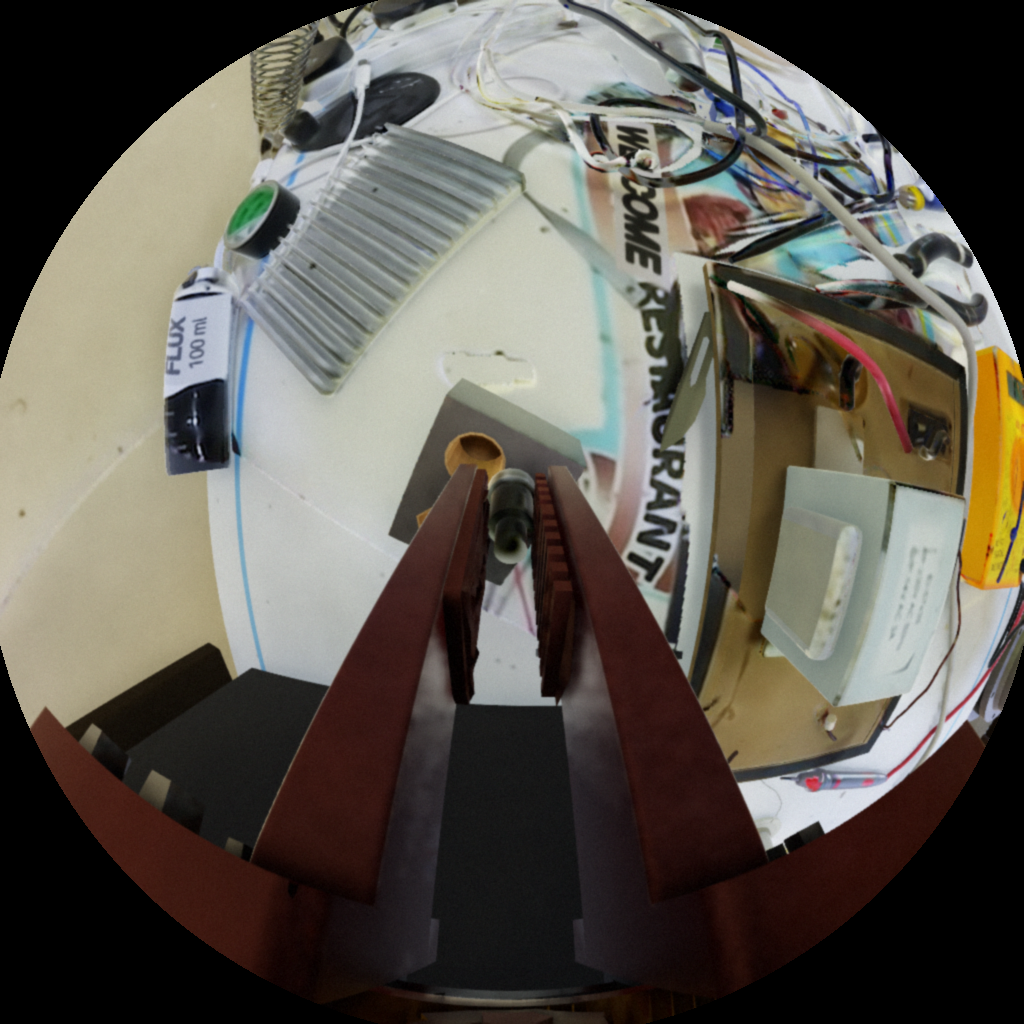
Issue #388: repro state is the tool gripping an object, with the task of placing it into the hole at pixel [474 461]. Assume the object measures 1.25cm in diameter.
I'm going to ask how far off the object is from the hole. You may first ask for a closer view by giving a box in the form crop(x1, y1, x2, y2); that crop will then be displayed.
crop(420, 400, 620, 600)
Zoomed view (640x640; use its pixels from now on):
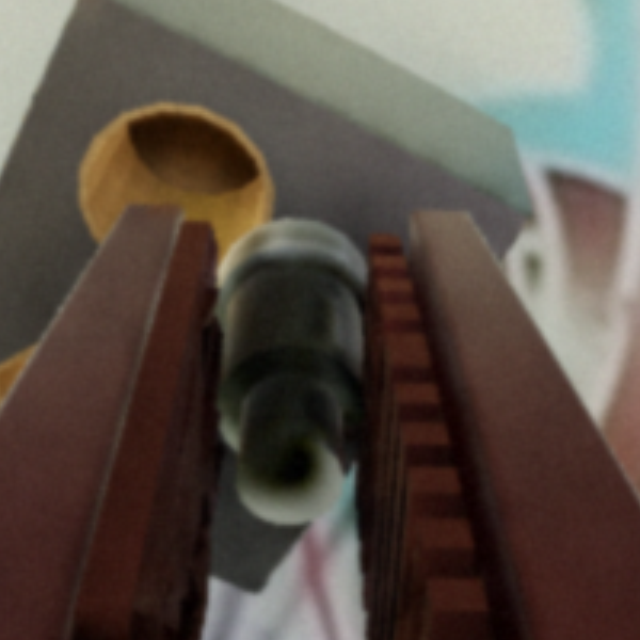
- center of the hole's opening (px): (175, 196)
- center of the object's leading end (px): (294, 284)
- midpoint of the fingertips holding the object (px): (293, 362)
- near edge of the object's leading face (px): (314, 215)
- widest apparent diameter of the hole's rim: 181 px
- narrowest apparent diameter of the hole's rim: 160 px
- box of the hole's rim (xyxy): [87, 111, 265, 276]
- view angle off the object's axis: 26°
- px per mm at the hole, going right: 12.0
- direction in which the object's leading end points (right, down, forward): [0.01, -0.49, 0.87]
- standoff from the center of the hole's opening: 2.6 mm
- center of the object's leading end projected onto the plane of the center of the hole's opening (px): (296, 269)
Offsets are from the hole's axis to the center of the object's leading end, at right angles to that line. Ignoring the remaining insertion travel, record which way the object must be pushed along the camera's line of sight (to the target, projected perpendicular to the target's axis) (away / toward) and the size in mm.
Toward, 3.7 mm
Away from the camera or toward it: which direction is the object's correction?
Toward the camera.
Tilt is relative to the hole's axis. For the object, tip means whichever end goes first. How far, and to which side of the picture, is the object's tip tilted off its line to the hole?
3° to the left
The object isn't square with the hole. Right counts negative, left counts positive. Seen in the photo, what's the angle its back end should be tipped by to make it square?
3°
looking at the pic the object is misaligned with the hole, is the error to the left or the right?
to the right
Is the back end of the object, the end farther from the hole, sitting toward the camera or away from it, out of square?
Toward the camera
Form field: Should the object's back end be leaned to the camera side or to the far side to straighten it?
The back end should be leaned 4° to the far side.
